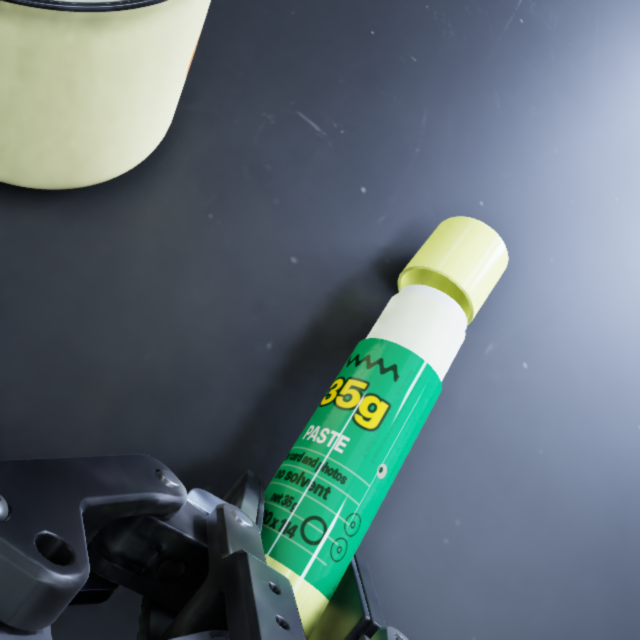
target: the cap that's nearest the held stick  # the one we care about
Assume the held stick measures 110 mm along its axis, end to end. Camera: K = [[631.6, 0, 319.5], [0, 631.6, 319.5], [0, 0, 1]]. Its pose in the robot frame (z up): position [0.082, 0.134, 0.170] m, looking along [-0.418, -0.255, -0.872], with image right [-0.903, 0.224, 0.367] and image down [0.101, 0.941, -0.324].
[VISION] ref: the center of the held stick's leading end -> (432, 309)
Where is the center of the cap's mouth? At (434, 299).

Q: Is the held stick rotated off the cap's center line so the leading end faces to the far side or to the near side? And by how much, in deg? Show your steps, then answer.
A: Leading end at (432, 309)
50 mm back along its center line: (360, 434)
If it were straight, that would be at (350, 423)
The difference has a component of 3.9 px to the far side
At about 1.35 px/mm, that's 3.9 / 1.35 = 2.9 mm
Its rear end leans asin(2.9 / 50) = 3° that way, so its leading end points to the near side
Answer: 3 degrees to the near side

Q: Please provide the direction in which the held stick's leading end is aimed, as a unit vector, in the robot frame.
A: [-0.72, -0.70, 0.04]

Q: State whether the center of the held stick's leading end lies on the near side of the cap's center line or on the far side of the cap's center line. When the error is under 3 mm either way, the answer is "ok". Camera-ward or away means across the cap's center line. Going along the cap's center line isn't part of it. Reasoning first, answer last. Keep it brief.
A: Leading end at (432, 309), cap at (434, 299)
Gap along the axis ≈ 12.8 mm
Pushed straight in, it lands at (450, 284)
Its miss has a component of 21.2 px to the near side
Scale that way ≈ 1.77 px/mm
Offset = 21.2 / 1.77 = 12.0 mm
Answer: Near side

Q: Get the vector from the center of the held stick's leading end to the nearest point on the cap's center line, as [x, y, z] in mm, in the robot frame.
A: [-0.7, 0.8, -12.0]

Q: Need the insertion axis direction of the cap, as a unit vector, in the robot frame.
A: [-0.78, -0.63, 0.00]

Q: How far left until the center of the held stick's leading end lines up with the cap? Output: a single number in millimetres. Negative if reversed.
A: 1.6

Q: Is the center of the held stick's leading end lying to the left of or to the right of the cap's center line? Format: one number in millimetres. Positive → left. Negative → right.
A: -1.6

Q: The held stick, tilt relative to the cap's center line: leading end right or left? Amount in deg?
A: 5 degrees left
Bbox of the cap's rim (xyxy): [400, 268, 469, 327]
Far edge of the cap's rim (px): (421, 317)
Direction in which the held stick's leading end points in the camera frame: [0.51, -0.74, 0.44]
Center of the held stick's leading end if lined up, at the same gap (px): (416, 323)
